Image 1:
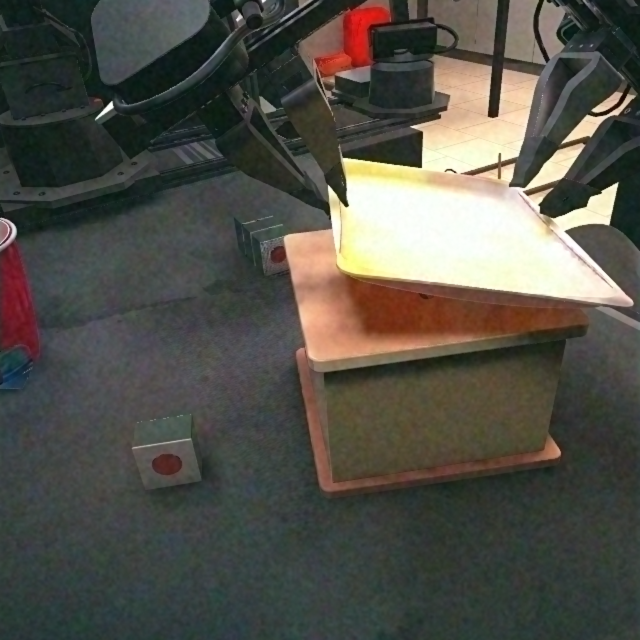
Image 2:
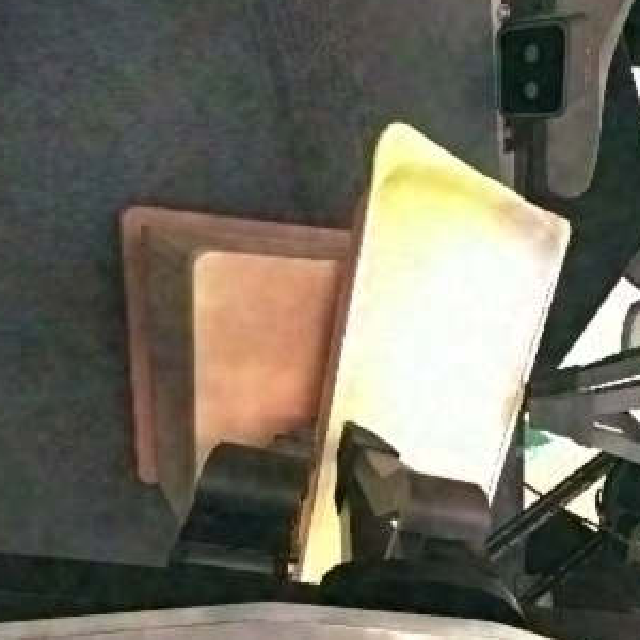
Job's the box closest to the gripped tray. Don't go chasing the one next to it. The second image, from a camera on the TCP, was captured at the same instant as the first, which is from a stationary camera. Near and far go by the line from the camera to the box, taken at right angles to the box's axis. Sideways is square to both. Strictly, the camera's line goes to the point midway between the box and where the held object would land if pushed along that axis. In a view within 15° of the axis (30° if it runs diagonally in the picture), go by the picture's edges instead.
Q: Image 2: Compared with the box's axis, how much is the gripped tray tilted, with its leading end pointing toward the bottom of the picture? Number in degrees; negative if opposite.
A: 10
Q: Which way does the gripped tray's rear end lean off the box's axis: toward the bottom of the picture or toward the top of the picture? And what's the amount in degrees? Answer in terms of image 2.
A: up, 10°
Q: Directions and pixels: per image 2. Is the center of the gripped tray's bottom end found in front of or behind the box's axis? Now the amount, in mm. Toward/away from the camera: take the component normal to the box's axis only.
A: behind, 10 mm
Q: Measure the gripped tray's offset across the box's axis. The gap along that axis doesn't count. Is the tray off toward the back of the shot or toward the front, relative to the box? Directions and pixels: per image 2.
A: Toward the back
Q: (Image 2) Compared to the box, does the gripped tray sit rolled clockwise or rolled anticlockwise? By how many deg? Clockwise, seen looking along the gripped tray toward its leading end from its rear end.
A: clockwise, 7°
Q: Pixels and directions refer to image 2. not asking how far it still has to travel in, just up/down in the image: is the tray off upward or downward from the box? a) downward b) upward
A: b
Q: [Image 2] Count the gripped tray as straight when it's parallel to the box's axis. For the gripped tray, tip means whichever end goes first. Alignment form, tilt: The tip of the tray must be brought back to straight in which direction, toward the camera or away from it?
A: The tip must be brought back 8° away from the camera.
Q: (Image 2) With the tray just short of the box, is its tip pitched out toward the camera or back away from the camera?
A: Out toward the camera
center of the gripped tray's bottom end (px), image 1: [441, 232]
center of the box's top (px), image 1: [415, 272]
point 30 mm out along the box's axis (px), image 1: [416, 226]
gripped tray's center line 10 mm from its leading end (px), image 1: [445, 216]
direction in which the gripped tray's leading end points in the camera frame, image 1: [-0.14, 0.87, 0.48]
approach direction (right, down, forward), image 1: [0.06, 0.83, 0.55]
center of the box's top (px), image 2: [361, 430]
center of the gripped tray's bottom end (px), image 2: [422, 426]
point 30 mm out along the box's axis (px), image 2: [399, 461]
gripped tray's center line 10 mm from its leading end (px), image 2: [439, 434]
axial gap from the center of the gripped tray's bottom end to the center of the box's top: 20 mm
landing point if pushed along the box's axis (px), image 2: [396, 409]
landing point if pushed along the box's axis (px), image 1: [440, 261]
